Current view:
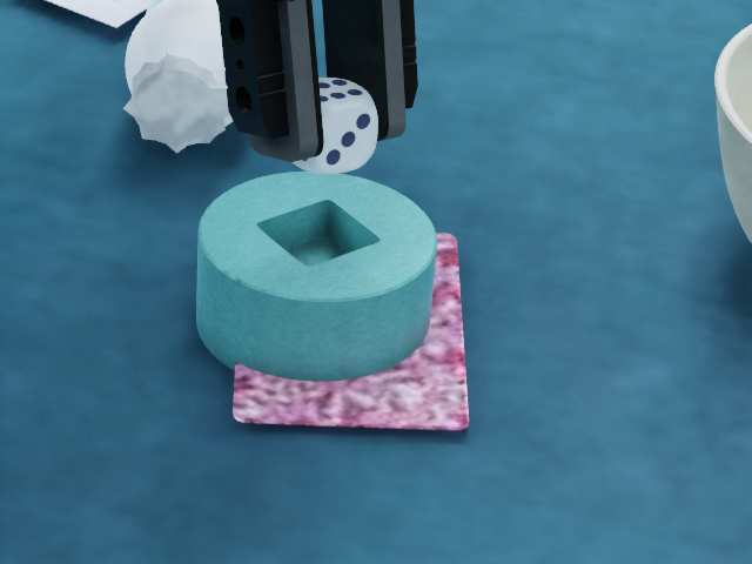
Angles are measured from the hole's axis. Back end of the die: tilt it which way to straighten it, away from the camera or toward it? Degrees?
Toward the camera, 6°

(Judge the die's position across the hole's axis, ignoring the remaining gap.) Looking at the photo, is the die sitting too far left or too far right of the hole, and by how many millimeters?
Too far right, 0.9 mm

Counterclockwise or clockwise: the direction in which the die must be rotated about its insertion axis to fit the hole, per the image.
counterclockwise

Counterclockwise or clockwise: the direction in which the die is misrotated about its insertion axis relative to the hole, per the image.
clockwise

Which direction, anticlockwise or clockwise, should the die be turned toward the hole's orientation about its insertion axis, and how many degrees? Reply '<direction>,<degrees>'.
anticlockwise,3
